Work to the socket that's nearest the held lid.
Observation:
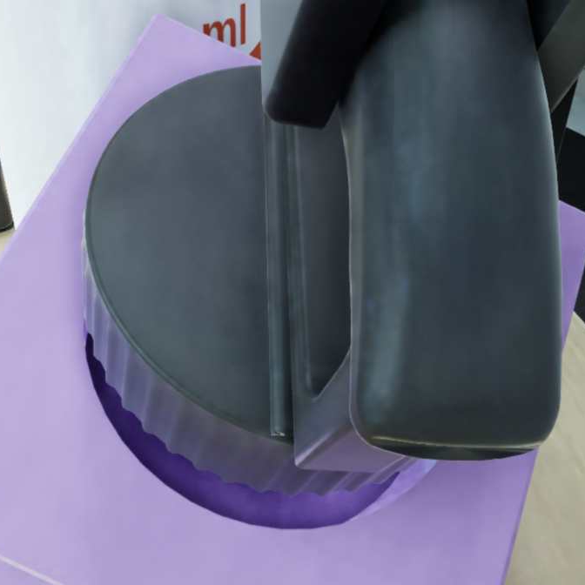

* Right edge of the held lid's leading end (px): [474, 313]
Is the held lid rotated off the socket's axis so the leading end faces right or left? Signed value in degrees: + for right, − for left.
0
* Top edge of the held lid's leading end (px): [276, 148]
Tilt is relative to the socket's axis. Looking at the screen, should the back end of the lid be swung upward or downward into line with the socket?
downward
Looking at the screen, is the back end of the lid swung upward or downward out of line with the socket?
upward
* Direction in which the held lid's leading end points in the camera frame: [-0.17, 0.47, 0.87]
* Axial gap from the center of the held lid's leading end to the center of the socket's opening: 5.8 mm
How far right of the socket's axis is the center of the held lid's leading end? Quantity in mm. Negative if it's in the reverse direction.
-0.9
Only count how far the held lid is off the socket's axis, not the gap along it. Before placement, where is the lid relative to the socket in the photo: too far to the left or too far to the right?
It's too far to the left.
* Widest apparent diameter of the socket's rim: 398 px
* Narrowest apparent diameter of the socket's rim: 358 px
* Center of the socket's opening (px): [284, 326]
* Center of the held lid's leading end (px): [286, 300]
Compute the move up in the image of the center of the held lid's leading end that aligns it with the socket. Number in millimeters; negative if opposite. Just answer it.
-2.3
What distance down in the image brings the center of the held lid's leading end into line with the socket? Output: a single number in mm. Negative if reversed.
2.3
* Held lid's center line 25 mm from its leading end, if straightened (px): [330, 230]
